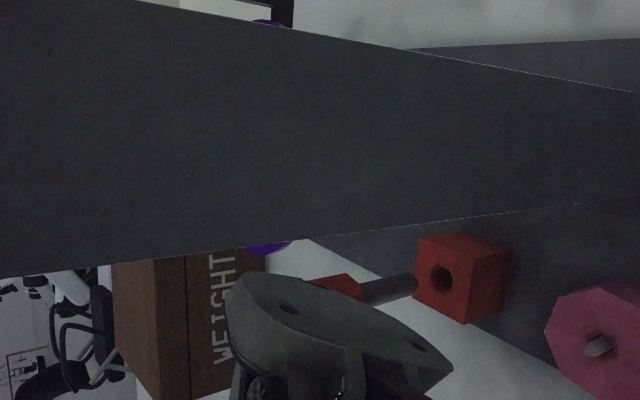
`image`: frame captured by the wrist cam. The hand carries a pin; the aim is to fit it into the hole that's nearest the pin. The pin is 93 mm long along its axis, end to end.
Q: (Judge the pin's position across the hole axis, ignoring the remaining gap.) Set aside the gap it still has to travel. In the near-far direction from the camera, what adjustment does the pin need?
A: Move it nearer the camera.
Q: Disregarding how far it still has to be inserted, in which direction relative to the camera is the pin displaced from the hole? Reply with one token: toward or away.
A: away
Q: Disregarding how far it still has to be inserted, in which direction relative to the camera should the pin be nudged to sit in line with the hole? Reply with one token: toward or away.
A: toward
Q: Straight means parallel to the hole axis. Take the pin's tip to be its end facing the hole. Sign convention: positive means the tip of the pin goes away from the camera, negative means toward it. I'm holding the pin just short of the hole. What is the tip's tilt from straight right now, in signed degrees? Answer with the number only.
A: 13
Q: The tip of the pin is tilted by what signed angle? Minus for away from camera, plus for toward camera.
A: -13°
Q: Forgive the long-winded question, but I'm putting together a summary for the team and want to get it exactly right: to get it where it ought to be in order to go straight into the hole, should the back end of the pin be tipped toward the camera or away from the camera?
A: Away
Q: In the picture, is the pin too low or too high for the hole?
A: It's too high in the picture.
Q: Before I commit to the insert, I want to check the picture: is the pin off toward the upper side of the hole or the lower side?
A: It's off toward the upper side in the picture.
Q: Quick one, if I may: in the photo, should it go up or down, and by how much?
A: Down, 2 mm
